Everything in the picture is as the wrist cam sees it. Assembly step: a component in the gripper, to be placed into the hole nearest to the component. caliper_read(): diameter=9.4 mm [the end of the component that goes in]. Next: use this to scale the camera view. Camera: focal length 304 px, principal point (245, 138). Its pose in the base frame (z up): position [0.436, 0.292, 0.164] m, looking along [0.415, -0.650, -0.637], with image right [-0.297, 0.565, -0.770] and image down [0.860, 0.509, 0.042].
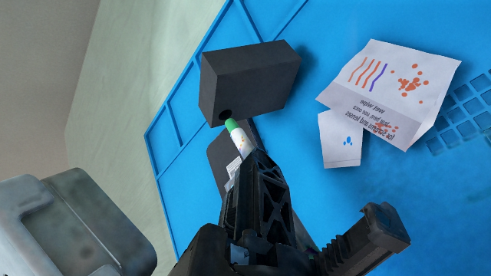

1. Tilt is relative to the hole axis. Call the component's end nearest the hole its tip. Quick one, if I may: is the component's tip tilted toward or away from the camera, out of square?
Away

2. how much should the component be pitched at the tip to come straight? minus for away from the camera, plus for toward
+8°

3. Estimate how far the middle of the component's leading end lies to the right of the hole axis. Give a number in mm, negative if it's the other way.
-0.1

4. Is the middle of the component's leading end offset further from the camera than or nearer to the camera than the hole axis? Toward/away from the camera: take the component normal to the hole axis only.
nearer

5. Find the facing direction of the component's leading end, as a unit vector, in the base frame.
[-0.20, -0.98, -0.10]

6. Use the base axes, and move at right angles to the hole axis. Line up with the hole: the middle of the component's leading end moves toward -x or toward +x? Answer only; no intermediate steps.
+x

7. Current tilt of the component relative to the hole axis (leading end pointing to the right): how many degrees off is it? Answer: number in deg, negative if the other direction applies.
0

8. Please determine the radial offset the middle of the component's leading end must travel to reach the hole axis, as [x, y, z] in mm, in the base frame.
[2.3, -0.7, -2.7]

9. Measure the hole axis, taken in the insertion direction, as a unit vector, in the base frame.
[-0.29, -0.96, 0.00]

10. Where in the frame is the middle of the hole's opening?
(225, 114)

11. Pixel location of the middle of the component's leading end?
(229, 121)

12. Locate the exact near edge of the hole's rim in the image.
(222, 111)

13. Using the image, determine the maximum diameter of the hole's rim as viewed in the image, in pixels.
15 px

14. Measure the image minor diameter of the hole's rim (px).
9 px

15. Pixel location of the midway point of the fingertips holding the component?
(257, 160)

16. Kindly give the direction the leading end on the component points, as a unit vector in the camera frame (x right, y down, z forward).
[-0.42, -0.67, 0.61]

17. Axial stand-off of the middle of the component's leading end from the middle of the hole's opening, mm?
9.1 mm

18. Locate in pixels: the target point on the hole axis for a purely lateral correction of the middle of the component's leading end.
(230, 124)

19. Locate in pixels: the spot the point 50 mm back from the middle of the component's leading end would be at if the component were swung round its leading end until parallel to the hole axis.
(265, 180)

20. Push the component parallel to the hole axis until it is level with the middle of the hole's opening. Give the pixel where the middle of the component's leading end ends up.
(223, 112)
